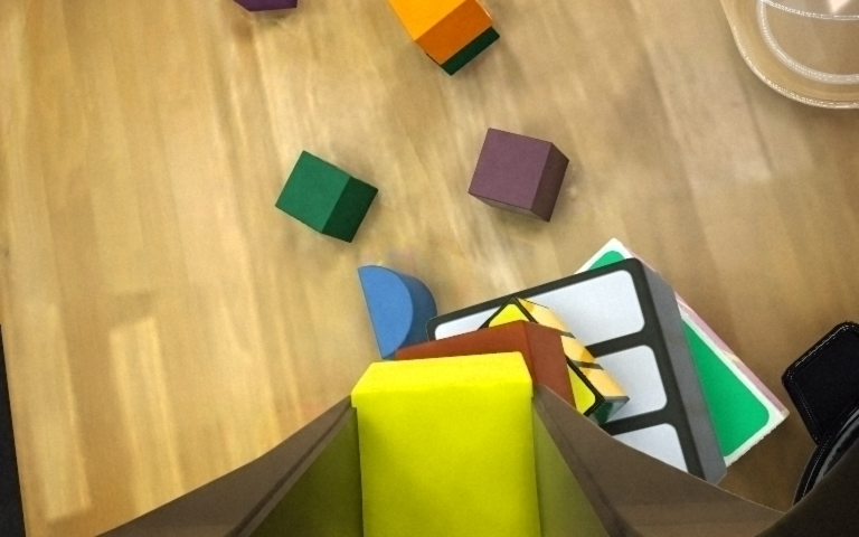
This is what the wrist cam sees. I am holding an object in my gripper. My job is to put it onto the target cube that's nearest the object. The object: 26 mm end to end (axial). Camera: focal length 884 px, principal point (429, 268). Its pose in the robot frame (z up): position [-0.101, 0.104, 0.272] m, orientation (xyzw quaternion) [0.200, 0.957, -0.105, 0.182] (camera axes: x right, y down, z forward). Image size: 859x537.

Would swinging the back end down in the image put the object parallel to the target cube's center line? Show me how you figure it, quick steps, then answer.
Leading end at (451, 431)
20 mm back along its center line: (449, 463)
If it were straight, that would be at (402, 436)
The difference has a component of 29.3 px down in the image
At about 6.9 px/mm, that's 29.3 / 6.9 = 4.2 mm
Its back end leans asin(4.2 / 20) = 12° that way, so its leading end points up in the image
Answer: no
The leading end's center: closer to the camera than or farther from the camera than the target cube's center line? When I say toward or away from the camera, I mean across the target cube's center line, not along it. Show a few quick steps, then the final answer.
Leading end at (451, 431), target cube at (469, 404)
Gap along the axis ≈ 7.2 mm
Pushed straight on, it lands at (466, 430)
Its miss has a component of 4.7 px farther from the camera
Scale that way ≈ 5.29 px/mm
Offset = 4.7 / 5.29 = 0.9 mm
Answer: farther
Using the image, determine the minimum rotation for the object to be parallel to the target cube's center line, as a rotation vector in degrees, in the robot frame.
[18, 14, 0]
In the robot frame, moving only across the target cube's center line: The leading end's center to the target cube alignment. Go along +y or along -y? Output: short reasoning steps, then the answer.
Move down in the image ≈ -4.3 mm, along [0.30, 0.95, 0.00]
Move farther from the camera ≈ -0.9 mm, along [0.95, -0.30, 0.00]
y: -4.3 × 0.95 + -0.9 × -0.3 = -3.8 mm
Answer: -y
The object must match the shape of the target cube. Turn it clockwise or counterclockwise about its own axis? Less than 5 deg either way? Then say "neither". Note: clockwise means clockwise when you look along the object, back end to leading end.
counterclockwise
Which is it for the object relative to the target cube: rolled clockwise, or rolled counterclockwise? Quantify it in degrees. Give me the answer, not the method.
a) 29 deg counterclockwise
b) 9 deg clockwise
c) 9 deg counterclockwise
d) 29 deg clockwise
b
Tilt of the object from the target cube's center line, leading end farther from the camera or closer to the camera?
farther
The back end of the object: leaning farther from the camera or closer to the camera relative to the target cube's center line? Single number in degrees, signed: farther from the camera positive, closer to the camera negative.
-19
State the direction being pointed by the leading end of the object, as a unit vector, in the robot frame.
[0.25, -0.30, -0.92]
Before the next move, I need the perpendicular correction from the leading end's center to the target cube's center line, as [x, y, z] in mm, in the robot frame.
[-2.2, -3.8, 0.0]
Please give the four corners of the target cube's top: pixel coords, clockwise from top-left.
(392, 349), (523, 317), (554, 465), (417, 490)
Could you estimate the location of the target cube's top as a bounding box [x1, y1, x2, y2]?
[392, 317, 554, 490]
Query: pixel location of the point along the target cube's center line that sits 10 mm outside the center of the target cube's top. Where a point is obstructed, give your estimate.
(448, 405)
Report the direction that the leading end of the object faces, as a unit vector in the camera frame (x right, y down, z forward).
[0.05, -0.05, 1.00]
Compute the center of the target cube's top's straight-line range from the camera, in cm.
15.9 cm
